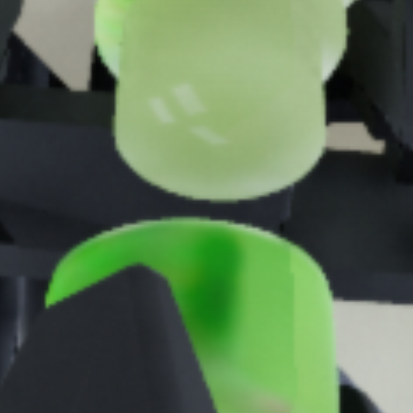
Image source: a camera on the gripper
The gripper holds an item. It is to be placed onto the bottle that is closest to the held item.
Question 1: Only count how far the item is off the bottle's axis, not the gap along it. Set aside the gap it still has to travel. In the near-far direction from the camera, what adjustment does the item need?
Move it nearer the camera.
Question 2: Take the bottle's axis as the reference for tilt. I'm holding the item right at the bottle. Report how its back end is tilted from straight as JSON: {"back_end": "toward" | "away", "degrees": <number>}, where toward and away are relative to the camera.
{"back_end": "away", "degrees": 2}
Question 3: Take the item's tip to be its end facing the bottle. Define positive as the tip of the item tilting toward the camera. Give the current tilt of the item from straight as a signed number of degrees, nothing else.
2
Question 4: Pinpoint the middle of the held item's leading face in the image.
x=190, y=297
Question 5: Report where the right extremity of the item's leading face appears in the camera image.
x=331, y=299
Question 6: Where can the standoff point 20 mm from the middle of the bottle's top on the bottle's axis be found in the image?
x=218, y=284
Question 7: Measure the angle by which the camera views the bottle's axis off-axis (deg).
50 degrees
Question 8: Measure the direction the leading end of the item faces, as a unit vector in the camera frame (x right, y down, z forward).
[-0.01, -0.82, 0.57]
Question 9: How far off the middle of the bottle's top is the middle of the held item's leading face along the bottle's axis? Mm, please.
19.7 mm
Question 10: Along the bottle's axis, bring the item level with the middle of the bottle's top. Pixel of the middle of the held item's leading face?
x=194, y=153
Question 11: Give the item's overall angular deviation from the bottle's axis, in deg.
2 degrees
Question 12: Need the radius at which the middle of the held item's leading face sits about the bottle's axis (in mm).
4.2 mm
